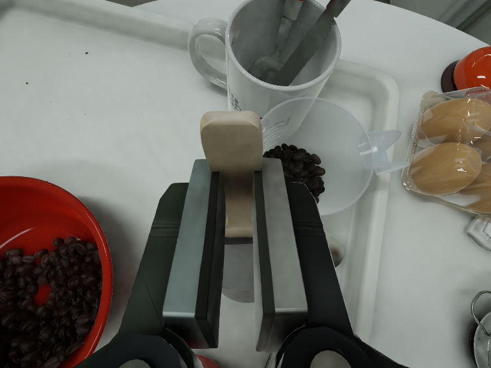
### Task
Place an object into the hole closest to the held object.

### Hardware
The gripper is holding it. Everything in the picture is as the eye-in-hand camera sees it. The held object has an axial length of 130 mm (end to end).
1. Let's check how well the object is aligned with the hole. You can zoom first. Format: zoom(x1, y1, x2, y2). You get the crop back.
zoom(120, 70, 330, 280)
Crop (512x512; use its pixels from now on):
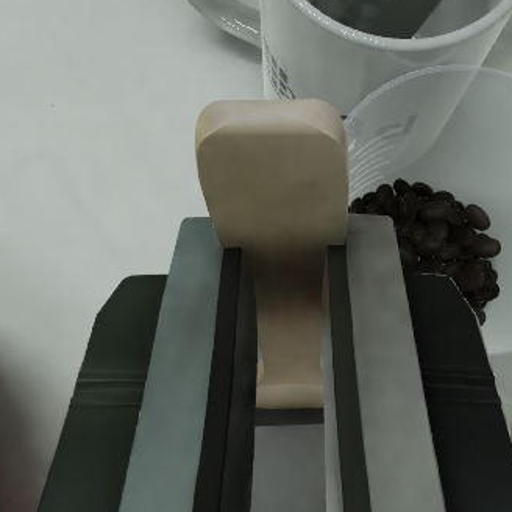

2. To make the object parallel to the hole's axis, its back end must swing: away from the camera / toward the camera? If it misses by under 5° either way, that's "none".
away

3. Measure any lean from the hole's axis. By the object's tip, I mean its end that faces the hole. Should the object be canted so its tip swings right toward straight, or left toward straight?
Right

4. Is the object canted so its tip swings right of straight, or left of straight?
Left

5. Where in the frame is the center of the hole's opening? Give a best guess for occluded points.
[296, 408]

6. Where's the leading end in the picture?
[296, 403]

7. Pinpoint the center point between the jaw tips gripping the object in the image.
[285, 283]

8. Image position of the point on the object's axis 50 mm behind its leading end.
[292, 365]

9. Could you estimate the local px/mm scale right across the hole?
3.8

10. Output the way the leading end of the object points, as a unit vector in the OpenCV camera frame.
[0.00, 0.34, 0.94]

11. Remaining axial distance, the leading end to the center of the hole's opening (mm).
3.2 mm

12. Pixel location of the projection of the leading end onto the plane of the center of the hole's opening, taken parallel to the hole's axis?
[297, 408]

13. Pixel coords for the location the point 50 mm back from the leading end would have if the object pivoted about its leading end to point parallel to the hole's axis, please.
[266, 304]

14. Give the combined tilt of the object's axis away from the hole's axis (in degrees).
15°
